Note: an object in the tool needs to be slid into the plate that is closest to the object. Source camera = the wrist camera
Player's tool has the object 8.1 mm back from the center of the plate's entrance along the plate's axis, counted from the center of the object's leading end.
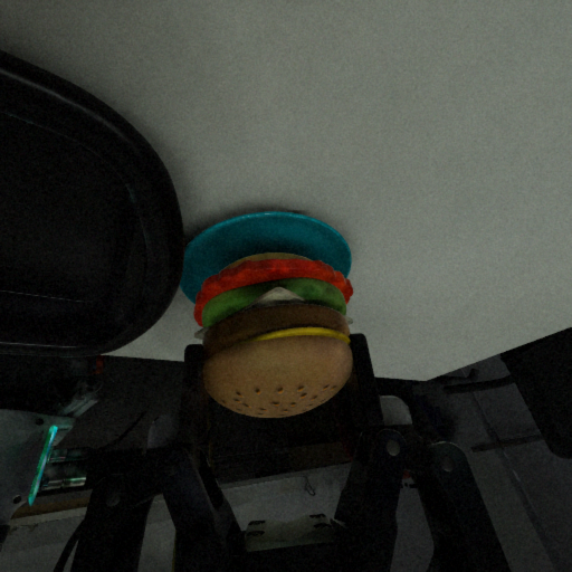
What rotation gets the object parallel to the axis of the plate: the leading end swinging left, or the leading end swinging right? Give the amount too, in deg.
left, 1°

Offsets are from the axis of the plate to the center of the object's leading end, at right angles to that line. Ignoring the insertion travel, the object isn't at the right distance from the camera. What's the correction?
Move it farther from the camera.

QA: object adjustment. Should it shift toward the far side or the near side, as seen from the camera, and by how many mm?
Far side, 6.3 mm

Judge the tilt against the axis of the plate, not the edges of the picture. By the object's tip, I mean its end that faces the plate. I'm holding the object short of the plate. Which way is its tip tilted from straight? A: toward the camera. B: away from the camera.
A

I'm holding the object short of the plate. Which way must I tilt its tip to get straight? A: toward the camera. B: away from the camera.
B

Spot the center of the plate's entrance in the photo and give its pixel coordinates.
[267, 279]

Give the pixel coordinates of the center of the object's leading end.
[266, 285]

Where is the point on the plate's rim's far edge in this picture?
[272, 318]

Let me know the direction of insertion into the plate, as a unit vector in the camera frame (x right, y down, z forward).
[-0.15, -0.81, 0.56]

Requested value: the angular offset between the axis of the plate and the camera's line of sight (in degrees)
54°

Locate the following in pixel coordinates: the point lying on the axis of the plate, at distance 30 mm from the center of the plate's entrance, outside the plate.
[273, 325]

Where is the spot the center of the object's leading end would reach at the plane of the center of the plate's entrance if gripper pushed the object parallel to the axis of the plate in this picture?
[265, 273]

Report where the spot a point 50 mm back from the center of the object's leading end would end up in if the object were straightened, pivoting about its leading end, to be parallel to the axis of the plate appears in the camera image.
[278, 375]

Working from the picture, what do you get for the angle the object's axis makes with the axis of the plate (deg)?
5°
